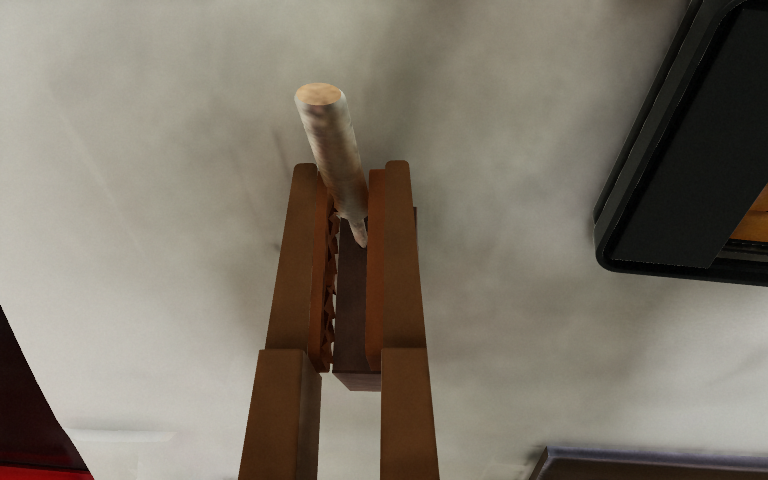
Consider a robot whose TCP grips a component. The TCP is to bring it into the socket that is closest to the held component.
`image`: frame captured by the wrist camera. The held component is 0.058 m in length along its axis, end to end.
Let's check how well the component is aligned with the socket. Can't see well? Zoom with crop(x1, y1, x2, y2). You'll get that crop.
crop(290, 150, 430, 290)
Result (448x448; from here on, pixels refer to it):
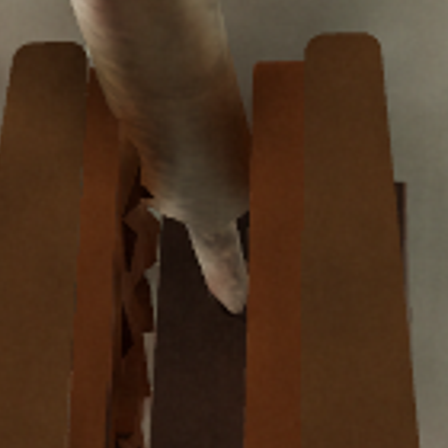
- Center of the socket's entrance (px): [259, 292]
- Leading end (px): [235, 308]
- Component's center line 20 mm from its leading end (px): [198, 181]
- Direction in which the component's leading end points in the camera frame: [0.09, 0.39, 0.92]
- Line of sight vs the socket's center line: 18°
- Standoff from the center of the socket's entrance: 8.4 mm
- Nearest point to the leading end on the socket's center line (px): [250, 255]
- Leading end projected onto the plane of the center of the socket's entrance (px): [245, 343]
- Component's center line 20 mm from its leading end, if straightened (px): [208, 210]
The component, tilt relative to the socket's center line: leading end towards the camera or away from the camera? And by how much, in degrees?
6° towards
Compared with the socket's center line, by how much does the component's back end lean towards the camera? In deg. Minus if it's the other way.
-6
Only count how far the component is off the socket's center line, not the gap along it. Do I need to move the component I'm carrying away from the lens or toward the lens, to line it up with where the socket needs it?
I need to move it away from the lens.
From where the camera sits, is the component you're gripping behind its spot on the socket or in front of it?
In front
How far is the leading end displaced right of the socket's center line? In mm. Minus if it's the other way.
-1.9
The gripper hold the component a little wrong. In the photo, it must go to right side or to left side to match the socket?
Right side
